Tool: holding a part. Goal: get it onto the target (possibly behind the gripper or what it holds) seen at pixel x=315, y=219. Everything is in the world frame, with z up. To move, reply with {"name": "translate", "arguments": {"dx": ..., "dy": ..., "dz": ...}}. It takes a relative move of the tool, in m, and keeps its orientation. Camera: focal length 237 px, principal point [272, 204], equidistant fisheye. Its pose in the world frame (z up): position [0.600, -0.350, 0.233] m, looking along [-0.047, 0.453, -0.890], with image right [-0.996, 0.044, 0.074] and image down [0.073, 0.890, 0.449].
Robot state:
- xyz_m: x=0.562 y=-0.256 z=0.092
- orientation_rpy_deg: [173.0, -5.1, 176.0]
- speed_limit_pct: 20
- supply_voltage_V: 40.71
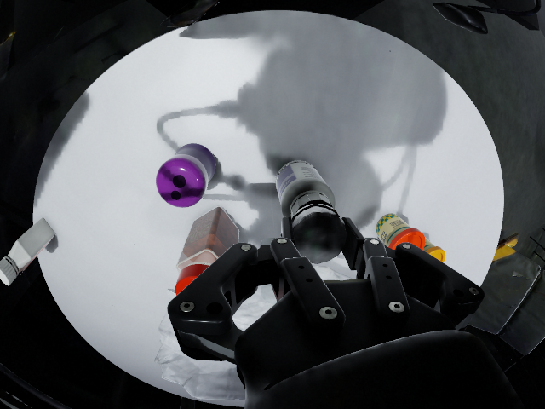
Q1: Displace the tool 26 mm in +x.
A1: {"name": "translate", "arguments": {"dx": 0.026, "dy": 0.000, "dz": 0.000}}
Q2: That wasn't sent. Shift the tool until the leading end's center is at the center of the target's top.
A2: {"name": "translate", "arguments": {"dx": -0.003, "dy": -0.001, "dz": -0.013}}
